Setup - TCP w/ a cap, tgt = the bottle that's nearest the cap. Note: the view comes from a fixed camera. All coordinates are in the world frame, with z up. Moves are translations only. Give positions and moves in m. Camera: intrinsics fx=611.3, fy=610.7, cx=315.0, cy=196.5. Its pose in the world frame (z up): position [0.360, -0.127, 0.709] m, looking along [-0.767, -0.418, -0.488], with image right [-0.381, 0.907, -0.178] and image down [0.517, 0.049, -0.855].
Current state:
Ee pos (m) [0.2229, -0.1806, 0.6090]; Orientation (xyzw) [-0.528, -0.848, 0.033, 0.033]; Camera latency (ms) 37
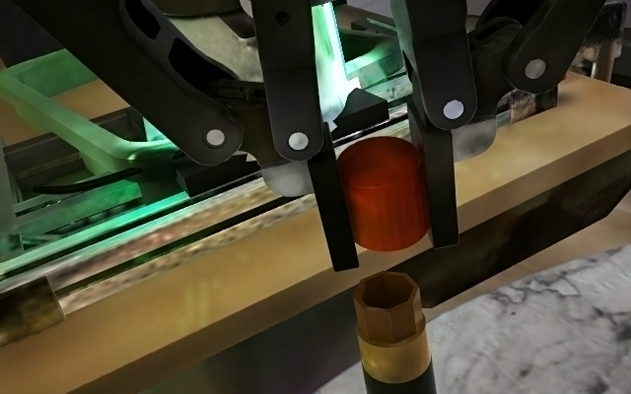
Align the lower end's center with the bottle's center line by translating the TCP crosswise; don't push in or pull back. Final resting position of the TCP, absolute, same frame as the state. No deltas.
[0.2300, -0.1814, 0.6090]
